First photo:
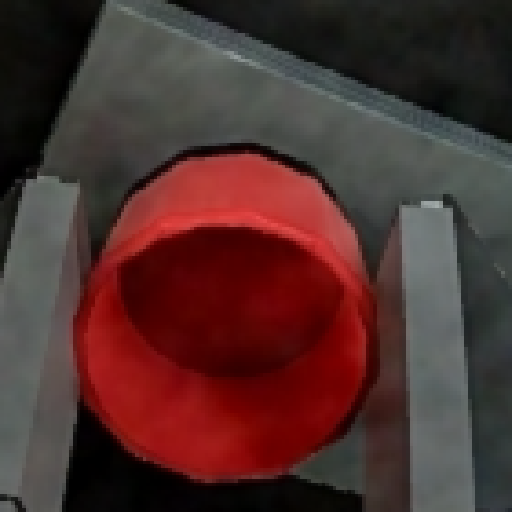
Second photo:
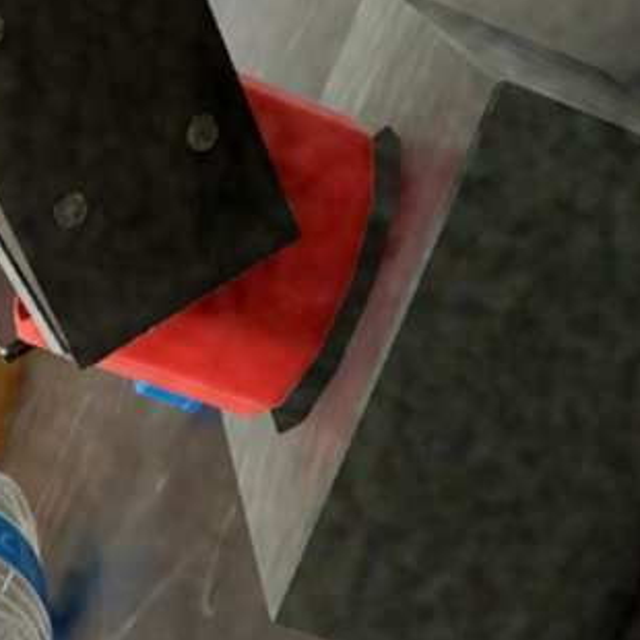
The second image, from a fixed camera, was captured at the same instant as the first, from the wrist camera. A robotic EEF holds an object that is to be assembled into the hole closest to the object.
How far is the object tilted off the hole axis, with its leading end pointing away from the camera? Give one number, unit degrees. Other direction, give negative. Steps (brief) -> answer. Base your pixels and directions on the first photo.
If it were straight, the object would be seen about 21° from end-on
It's seen about 20° from end-on
Its tail end leans 21 - 20 = 1° toward the camera, so its leading end points away from the camera
Answer: 1

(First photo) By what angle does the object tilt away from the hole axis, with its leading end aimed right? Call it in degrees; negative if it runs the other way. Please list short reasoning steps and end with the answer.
Leading end at (233, 271)
20 mm back along its center line: (228, 326)
If it were straight, that would be at (240, 329)
The difference has a component of 11.1 px left
At about 8.27 px/mm, that's 11.1 / 8.27 = 1.3 mm
Its tail end leans asin(1.3 / 20) = 4° that way, so its leading end points right
Answer: 4
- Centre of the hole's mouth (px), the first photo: (231, 264)
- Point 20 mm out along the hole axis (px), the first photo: (238, 319)
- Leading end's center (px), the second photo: (308, 269)
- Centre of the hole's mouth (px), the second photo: (333, 278)
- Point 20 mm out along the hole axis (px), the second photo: (169, 218)
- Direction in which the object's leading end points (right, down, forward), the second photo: [0.89, 0.34, 0.31]
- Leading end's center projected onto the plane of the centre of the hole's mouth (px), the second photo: (333, 278)
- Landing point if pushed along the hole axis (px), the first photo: (232, 264)

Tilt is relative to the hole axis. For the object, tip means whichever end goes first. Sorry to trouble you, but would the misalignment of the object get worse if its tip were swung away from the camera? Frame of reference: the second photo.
Yes

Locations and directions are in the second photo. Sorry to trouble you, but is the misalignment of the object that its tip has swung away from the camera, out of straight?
Yes
